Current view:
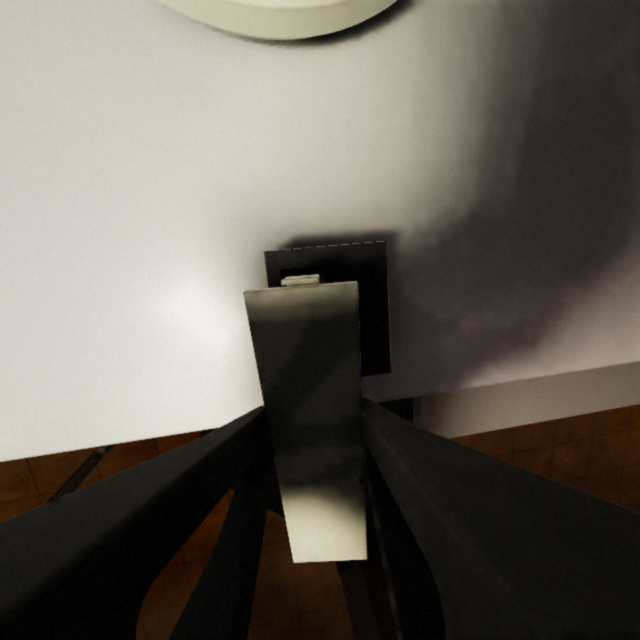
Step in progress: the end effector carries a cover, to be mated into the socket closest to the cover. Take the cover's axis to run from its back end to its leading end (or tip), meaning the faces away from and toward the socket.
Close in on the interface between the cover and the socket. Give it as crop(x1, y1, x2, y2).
crop(240, 220, 350, 330)
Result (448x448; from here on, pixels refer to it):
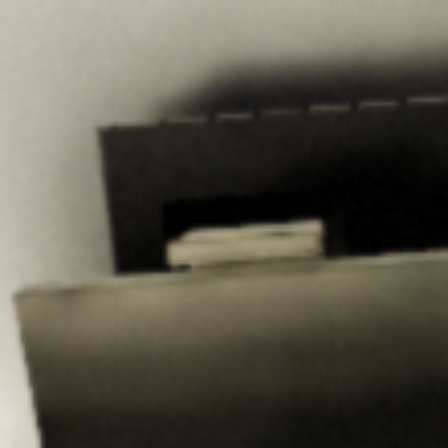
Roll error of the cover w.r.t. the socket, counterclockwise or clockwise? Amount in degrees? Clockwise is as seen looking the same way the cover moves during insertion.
0°
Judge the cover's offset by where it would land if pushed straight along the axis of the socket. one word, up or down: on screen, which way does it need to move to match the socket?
down
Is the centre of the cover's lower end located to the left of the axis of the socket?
Yes
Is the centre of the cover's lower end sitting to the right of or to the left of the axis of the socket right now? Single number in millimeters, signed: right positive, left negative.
-1.2
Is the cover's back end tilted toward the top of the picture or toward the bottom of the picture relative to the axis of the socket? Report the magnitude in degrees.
Down, 10°
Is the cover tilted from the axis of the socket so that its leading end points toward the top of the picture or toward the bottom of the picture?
Up
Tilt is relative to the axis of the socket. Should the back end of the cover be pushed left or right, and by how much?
Right, 9°
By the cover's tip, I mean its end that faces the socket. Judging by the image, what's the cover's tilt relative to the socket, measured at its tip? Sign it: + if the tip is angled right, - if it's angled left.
9°
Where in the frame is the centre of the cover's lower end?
[258, 245]
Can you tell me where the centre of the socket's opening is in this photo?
[257, 255]
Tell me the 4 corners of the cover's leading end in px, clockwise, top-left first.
[189, 226], [322, 216], [326, 264], [196, 274]
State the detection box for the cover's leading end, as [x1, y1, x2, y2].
[189, 216, 326, 274]
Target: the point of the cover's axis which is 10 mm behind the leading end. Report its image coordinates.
[249, 284]
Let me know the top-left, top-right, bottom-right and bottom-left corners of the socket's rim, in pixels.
[160, 202], [340, 186], [350, 305], [174, 324]
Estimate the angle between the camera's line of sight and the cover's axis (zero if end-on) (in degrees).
14°
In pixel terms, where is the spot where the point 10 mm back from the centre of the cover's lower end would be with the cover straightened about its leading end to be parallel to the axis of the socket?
[273, 255]
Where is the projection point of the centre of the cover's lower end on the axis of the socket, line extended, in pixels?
[275, 268]
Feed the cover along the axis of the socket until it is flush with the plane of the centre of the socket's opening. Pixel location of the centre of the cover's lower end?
[242, 235]
